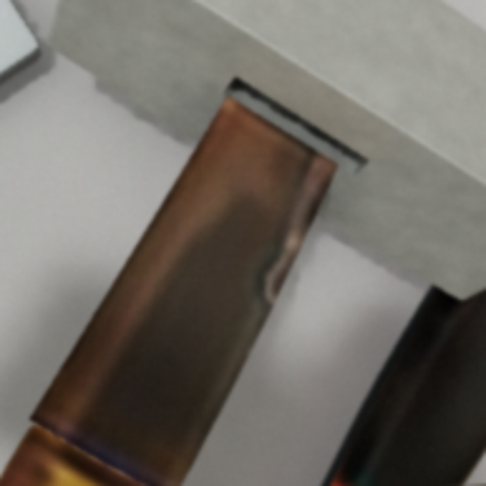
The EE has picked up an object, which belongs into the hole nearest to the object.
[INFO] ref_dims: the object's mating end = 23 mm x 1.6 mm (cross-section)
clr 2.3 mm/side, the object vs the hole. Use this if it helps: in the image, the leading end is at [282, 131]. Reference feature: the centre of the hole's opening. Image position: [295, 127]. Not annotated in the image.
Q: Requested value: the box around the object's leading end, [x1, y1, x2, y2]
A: [226, 95, 338, 166]
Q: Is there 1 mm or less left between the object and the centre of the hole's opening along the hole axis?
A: Yes
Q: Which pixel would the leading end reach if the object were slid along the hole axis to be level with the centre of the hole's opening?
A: [284, 128]
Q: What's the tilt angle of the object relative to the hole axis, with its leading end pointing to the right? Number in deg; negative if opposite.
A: +1
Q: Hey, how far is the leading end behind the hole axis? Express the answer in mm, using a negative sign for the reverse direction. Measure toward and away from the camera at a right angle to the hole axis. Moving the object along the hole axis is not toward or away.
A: +2
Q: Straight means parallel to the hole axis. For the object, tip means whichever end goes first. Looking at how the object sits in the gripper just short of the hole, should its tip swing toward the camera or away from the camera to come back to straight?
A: Its tip should swing 5° away from the camera.
